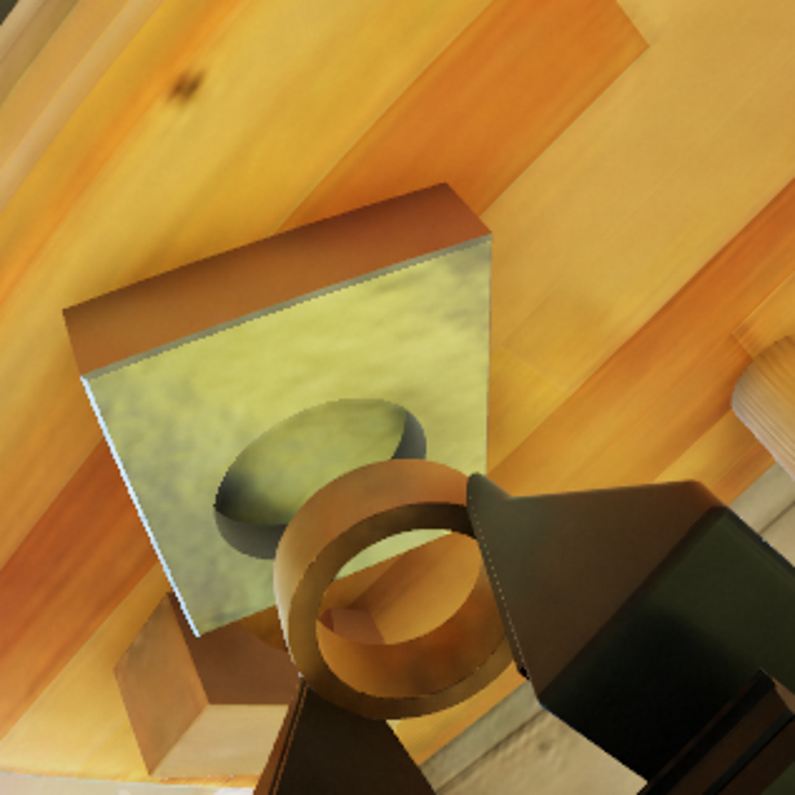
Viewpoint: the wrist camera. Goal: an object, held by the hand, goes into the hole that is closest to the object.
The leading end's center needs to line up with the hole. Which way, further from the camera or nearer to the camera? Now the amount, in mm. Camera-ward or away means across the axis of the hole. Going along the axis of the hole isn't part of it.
further, 0.4 mm

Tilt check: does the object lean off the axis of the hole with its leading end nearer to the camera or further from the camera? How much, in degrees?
further, 25.2°

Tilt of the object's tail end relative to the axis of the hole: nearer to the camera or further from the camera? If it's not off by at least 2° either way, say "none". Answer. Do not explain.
nearer
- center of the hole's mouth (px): x=323, y=484
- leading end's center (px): x=392, y=568
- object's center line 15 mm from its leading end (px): x=416, y=618
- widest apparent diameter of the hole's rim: 228 px
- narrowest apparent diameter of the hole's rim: 138 px
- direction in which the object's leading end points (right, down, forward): [-0.27, -0.41, 0.87]
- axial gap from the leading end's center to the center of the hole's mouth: 22.2 mm
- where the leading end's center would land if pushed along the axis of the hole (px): x=341, y=473
